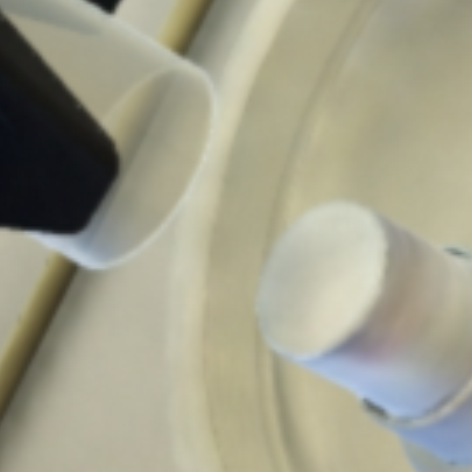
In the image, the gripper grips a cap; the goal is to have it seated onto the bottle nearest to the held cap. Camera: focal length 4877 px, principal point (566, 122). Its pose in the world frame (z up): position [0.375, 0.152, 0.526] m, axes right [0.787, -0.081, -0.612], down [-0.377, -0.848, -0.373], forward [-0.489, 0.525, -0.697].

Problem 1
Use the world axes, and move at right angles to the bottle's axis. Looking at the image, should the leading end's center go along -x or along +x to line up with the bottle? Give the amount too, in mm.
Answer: 2 mm -x

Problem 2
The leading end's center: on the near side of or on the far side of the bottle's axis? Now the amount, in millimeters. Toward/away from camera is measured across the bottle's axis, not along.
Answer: 2 mm to the near side

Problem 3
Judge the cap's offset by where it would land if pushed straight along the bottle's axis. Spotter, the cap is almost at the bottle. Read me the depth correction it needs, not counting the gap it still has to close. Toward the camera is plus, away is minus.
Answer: -2 mm

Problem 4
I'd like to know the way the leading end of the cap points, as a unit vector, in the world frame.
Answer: [0.12, -0.15, -0.98]

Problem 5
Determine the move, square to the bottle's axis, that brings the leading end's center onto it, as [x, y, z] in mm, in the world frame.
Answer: [-2.1, 0.3, 0.0]

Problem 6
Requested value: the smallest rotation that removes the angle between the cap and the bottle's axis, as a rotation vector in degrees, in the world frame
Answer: [9, 7, 0]

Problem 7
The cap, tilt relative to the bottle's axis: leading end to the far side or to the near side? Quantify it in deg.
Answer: 11° to the near side

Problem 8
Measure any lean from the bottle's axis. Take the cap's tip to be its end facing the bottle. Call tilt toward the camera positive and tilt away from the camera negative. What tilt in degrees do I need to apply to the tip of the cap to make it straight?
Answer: -11°

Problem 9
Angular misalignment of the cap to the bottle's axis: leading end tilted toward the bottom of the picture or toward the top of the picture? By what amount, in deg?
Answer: 2° down

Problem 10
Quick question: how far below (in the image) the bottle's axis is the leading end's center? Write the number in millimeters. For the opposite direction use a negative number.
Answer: -1
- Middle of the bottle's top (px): (317, 276)
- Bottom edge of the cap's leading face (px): (82, 265)
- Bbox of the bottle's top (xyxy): [252, 195, 383, 357]
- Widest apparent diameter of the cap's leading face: 230 px
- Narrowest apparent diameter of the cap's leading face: 112 px
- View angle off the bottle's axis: 47°
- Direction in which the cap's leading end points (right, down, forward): [0.71, 0.45, 0.55]
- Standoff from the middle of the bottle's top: 29 mm
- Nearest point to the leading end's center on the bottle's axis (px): (123, 171)
